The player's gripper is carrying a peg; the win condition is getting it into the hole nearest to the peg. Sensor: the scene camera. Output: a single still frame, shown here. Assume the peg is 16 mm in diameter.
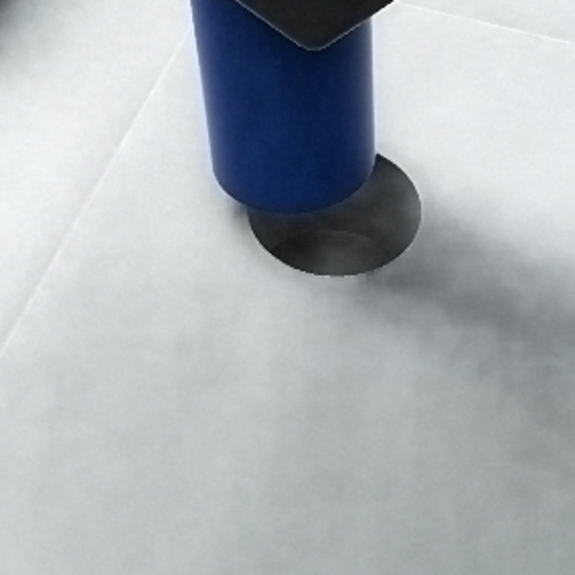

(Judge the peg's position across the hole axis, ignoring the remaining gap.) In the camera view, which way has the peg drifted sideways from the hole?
To the left

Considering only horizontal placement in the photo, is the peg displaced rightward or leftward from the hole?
It's displaced leftward.

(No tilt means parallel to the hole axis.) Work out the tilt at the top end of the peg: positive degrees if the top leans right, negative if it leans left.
-4°

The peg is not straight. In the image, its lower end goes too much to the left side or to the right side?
right

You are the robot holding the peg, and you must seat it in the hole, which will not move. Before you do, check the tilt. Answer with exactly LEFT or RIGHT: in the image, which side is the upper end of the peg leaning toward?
LEFT

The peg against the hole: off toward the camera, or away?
away

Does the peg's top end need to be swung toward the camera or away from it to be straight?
The top end needs to be swung toward the camera.

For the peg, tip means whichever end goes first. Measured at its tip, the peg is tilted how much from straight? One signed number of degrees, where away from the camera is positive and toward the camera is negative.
-4°
